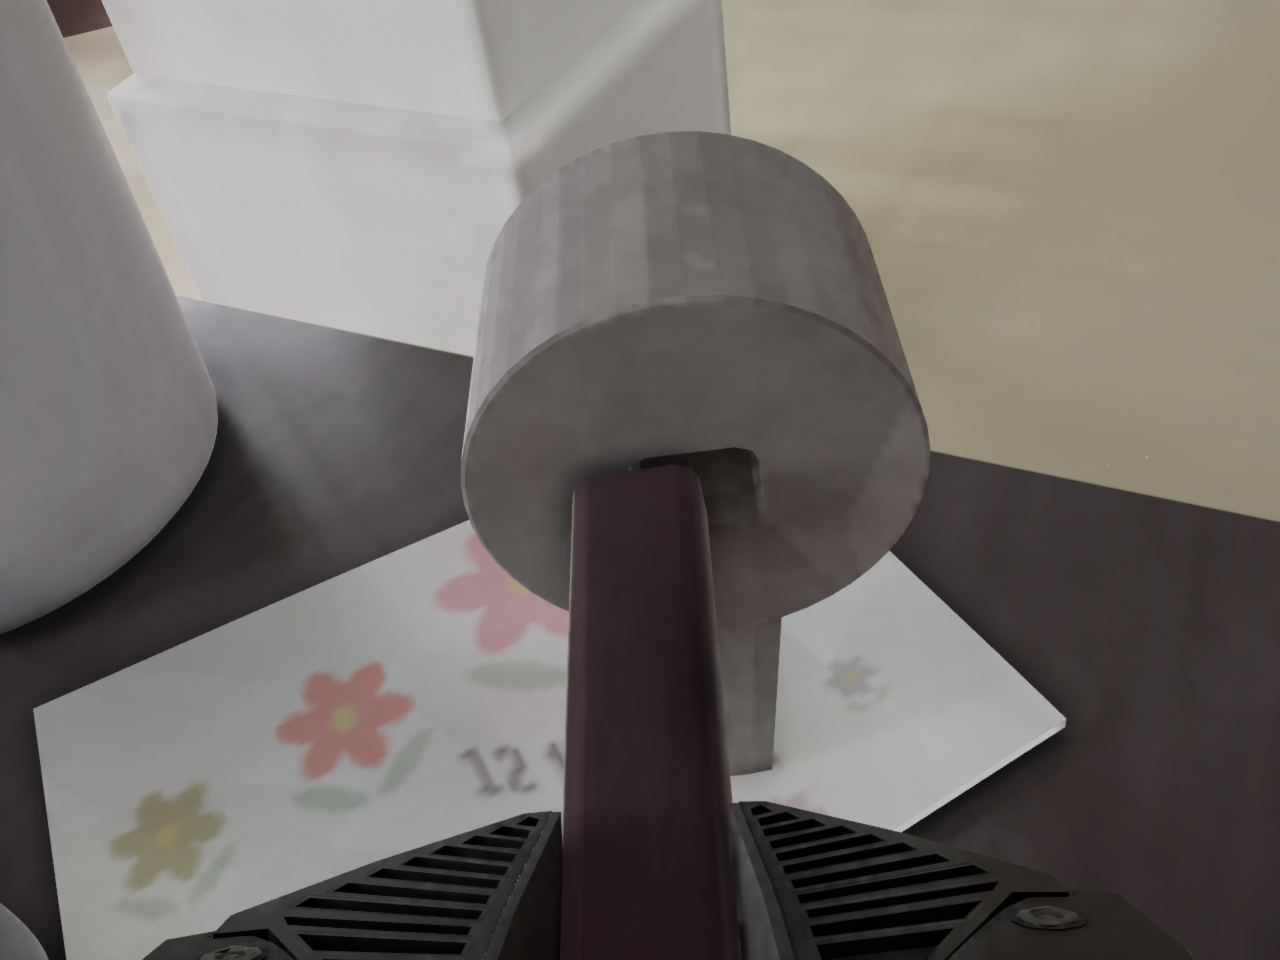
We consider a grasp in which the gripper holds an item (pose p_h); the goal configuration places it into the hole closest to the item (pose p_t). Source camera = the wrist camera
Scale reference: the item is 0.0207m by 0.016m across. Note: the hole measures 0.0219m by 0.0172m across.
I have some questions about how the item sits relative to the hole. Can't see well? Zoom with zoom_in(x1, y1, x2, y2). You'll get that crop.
zoom_in(340, 390, 880, 930)
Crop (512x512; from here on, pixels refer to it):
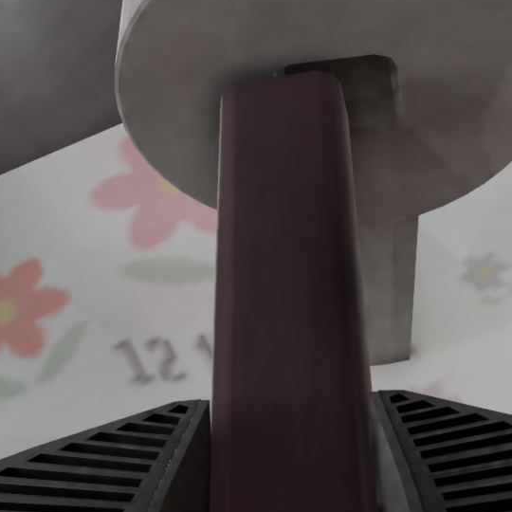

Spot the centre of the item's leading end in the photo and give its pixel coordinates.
[285, 109]

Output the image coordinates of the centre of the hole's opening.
[337, 95]

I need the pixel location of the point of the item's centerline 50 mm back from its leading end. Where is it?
[292, 364]

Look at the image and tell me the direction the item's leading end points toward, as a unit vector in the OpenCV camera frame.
[-0.02, -0.69, 0.72]

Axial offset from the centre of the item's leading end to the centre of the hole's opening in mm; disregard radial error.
2.5 mm

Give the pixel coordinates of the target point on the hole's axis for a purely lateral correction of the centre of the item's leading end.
[338, 105]

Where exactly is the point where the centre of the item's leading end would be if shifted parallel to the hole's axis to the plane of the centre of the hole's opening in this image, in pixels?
[284, 99]

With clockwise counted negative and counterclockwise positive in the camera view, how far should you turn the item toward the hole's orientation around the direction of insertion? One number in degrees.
-3°

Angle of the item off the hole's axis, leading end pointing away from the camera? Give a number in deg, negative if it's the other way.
1

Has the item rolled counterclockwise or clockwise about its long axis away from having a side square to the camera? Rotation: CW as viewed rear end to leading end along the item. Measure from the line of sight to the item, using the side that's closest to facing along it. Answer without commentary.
counterclockwise

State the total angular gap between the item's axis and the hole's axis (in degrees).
1°
